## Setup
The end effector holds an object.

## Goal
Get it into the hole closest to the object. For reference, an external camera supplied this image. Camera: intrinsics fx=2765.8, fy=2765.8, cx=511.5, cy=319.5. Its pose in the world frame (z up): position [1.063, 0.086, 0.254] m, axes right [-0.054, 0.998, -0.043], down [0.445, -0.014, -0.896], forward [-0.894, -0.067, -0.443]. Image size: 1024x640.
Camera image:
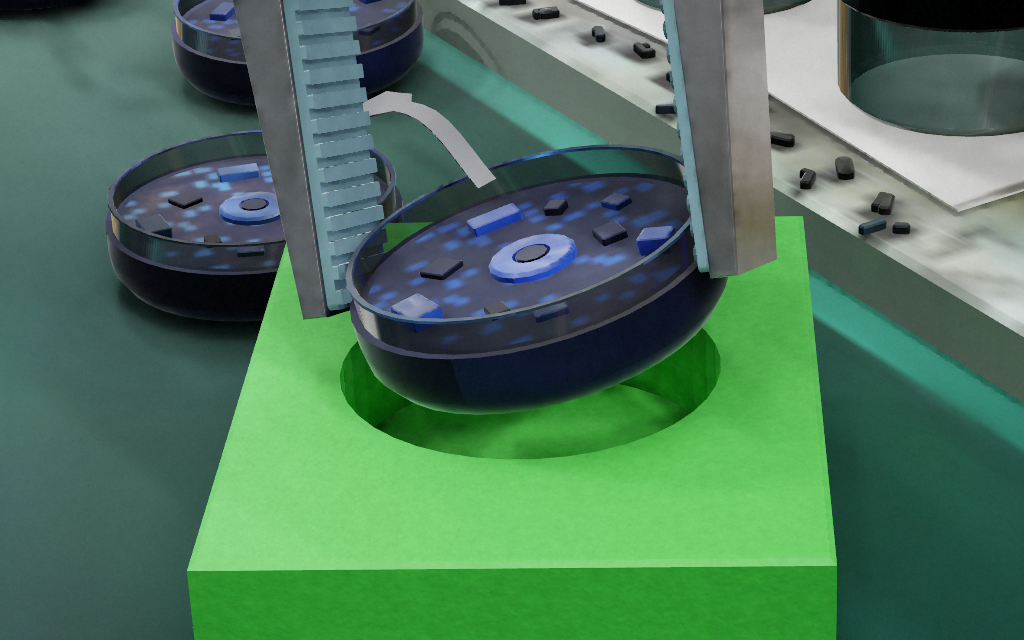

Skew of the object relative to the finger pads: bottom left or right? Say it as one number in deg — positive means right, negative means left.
0
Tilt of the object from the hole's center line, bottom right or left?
right
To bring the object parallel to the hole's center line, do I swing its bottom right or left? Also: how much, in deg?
left, 13°
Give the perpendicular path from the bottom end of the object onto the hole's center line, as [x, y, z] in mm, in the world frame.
[-2.2, -4.6, 0.0]
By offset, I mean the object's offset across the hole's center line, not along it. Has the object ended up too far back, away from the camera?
No
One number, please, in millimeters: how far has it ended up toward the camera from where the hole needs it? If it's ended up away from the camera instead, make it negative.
+2 mm
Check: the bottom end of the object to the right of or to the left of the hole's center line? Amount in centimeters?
right, 0.4 cm
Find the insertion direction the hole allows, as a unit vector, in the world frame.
[0.00, 0.00, -1.00]
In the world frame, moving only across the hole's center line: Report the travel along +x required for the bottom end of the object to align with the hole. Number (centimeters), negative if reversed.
-0.2
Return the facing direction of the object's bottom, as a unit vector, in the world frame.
[-0.01, 0.22, -0.98]
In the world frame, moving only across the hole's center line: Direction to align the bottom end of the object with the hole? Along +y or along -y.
-y
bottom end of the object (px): [554, 331]
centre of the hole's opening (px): [530, 366]
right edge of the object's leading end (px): [721, 290]
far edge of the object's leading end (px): [550, 259]
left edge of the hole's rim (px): [339, 374]
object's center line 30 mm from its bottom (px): [509, 179]
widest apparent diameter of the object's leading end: 342 px
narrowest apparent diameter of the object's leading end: 149 px
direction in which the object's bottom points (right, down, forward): [0.26, 0.87, 0.43]
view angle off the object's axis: 64°
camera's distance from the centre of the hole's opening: 48.8 cm
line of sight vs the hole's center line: 63°
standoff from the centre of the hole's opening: 0.8 cm
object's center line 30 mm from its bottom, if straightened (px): [547, 173]
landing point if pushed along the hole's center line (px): [555, 371]
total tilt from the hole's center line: 13°
